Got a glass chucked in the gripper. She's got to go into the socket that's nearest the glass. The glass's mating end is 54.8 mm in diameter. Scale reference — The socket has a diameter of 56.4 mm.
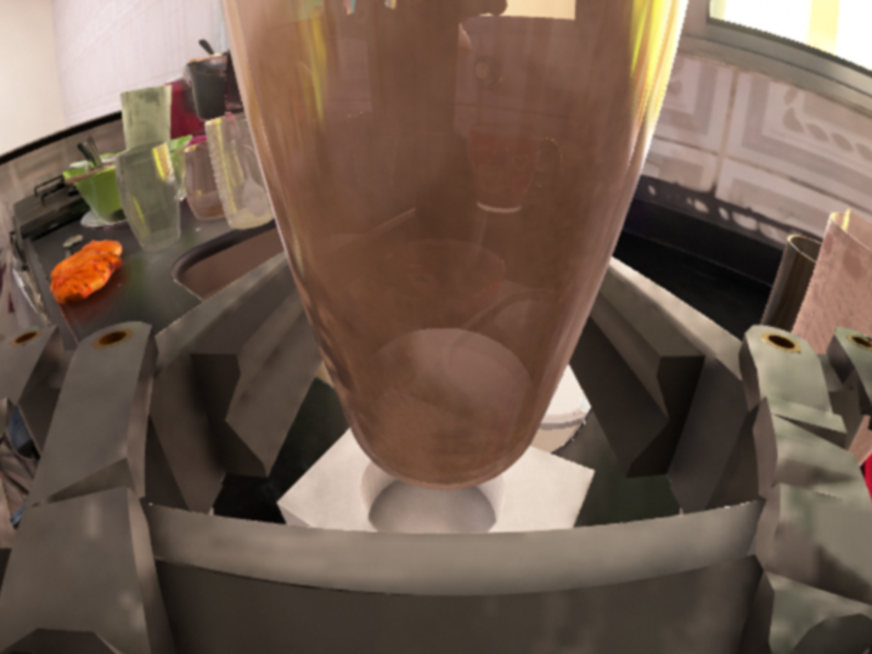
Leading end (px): (443, 407)
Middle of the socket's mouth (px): (432, 487)
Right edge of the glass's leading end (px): (535, 408)
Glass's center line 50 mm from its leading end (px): (448, 254)
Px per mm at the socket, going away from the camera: 2.1
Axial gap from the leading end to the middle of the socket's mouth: 58.0 mm
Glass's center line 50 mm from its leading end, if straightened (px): (450, 235)
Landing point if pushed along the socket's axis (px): (439, 515)
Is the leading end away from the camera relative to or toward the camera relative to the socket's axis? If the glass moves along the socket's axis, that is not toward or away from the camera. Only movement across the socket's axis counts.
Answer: Toward
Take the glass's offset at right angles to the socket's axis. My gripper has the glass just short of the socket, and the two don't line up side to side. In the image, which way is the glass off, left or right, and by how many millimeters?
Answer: Right, 2.7 mm
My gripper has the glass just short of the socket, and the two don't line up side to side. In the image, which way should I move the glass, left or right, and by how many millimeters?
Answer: Left, 2.7 mm
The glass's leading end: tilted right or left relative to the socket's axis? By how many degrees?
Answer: Right, 1°
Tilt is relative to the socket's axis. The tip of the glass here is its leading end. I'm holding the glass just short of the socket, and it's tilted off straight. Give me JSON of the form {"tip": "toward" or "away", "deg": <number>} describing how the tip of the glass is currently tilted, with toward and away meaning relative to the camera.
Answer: {"tip": "away", "deg": 9}
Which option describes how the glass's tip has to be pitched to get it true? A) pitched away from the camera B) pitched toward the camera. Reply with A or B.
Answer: B
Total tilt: 9°
